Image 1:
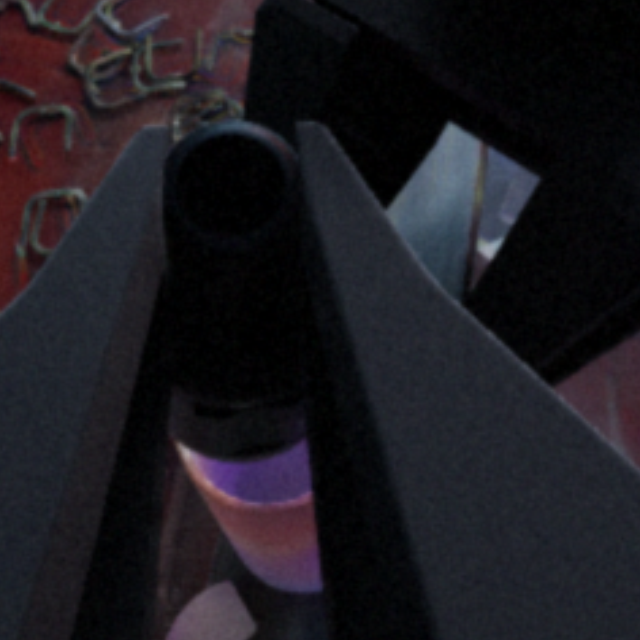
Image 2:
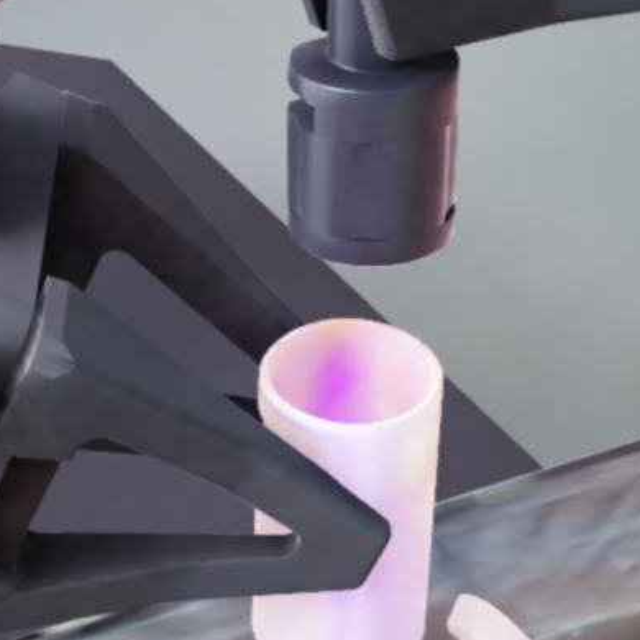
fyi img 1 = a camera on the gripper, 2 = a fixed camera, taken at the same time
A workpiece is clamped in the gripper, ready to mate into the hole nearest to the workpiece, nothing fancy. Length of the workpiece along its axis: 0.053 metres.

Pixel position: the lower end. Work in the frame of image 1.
(240, 354)

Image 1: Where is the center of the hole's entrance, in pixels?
(268, 406)

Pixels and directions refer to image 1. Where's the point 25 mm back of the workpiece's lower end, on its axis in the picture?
(236, 288)

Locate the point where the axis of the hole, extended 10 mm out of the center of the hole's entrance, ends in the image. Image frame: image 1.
(260, 384)

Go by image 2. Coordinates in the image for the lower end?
(371, 231)

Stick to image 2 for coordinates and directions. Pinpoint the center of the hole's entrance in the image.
(351, 371)

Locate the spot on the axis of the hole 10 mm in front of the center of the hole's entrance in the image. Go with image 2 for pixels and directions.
(353, 324)

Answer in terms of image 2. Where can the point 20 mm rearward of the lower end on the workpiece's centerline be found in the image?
(372, 119)

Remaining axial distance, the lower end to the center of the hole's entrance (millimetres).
28 mm

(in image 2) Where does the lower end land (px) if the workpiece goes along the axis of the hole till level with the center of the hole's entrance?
(363, 368)

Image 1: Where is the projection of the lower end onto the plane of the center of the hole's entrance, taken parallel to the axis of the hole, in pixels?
(265, 421)

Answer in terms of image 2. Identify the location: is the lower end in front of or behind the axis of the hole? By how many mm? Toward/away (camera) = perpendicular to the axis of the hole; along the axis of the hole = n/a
behind, 1 mm

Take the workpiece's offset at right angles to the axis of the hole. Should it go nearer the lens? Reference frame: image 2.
Yes

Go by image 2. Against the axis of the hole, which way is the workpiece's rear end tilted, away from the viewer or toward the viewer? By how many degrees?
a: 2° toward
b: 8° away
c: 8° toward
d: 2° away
b

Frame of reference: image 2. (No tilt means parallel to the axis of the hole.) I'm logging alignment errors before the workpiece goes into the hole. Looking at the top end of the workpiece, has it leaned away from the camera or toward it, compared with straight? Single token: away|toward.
away

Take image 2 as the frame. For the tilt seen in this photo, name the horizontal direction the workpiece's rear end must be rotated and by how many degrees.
Right, 2°

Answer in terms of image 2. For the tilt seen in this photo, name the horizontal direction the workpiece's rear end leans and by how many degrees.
Left, 2°

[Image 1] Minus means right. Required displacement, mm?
-1 mm
